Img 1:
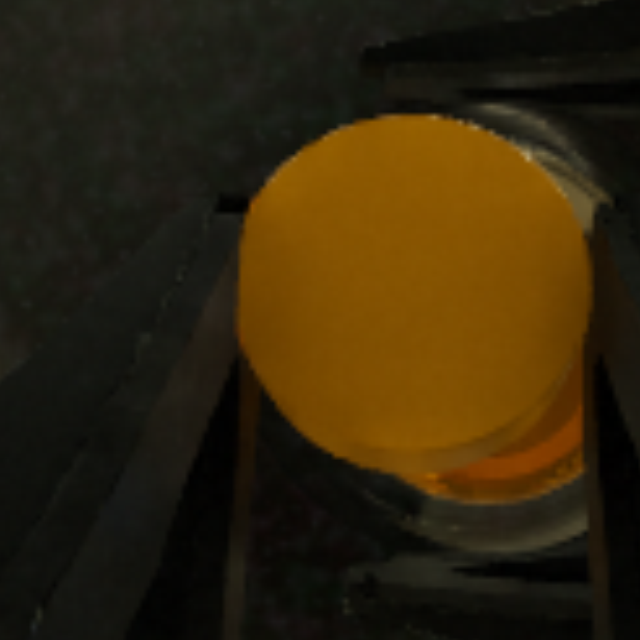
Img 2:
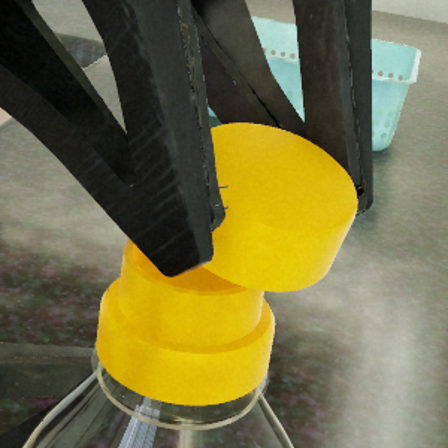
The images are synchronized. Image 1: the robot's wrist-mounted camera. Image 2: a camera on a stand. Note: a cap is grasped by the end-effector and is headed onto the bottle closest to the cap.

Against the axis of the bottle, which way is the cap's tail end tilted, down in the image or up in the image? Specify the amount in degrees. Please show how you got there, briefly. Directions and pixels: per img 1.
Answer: Leading end at [412, 312]
10 mm back along its center line: [411, 284]
If it were straight, that would be at [408, 314]
The difference has a component of 30.4 px up in the image
At about 12.29 px/mm, that's 30.4 / 12.29 = 2.5 mm
Its tail end leans asin(2.5 / 10) = 14° that way, so its leading end points down in the image
So: up, 14 degrees
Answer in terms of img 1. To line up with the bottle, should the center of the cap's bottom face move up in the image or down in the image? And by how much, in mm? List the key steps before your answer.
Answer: Leading end at [412, 312], bottle at [493, 364]
Gap along the axis ≈ 5.4 mm
Pushed straight on, it lands at [414, 311]
Its miss has a component of 52.9 px up in the image
Scale that way ≈ 10.59 px/mm
Offset = 52.9 / 10.59 = 5.0 mm
So: down, 5.0 mm
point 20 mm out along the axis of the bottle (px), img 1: [502, 380]
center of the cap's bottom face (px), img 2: [251, 231]
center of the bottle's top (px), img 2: [196, 254]
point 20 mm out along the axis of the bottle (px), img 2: [211, 147]
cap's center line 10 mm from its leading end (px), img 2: [269, 185]
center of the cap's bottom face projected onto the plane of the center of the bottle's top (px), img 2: [246, 258]
